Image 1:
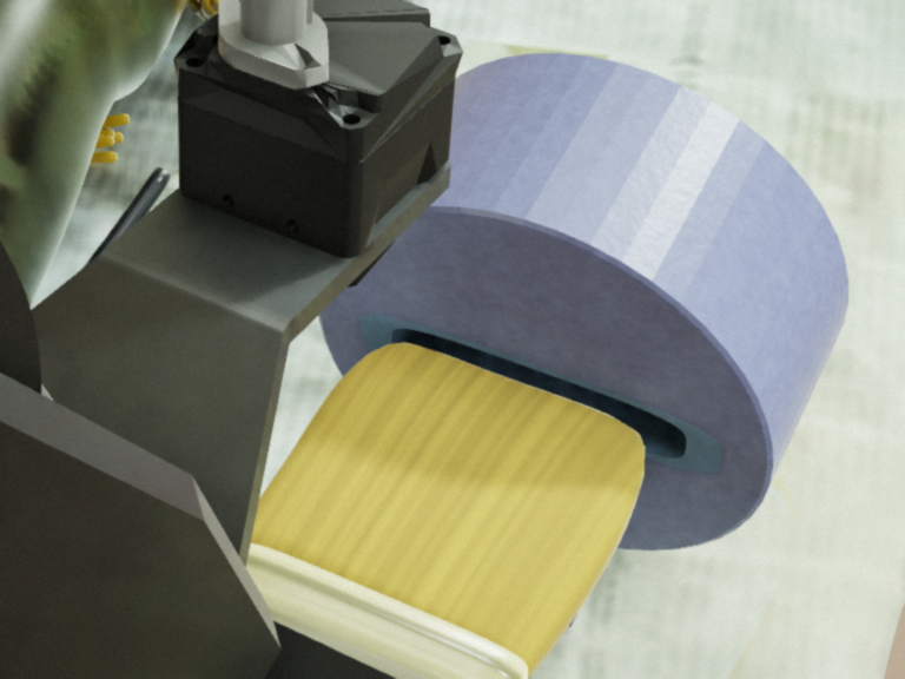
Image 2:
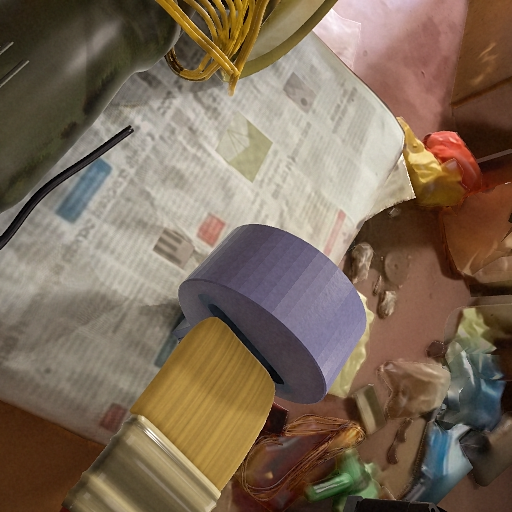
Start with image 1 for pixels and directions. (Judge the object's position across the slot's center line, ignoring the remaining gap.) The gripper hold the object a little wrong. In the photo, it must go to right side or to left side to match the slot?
Right side
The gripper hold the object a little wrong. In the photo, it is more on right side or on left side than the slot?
Left side
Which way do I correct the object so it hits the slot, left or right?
right
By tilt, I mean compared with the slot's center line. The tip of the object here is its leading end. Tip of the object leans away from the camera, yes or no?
Yes
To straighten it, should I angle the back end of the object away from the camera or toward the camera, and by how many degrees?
Away from the camera, 7 degrees
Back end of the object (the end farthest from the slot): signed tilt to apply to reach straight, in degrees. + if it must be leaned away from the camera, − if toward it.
7°
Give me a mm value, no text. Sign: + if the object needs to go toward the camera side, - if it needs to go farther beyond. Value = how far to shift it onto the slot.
-4.8
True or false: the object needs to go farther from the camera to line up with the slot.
True
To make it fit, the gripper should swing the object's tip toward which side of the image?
Left
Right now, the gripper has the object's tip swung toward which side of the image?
Right
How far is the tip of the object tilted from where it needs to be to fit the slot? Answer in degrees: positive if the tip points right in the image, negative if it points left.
+3°
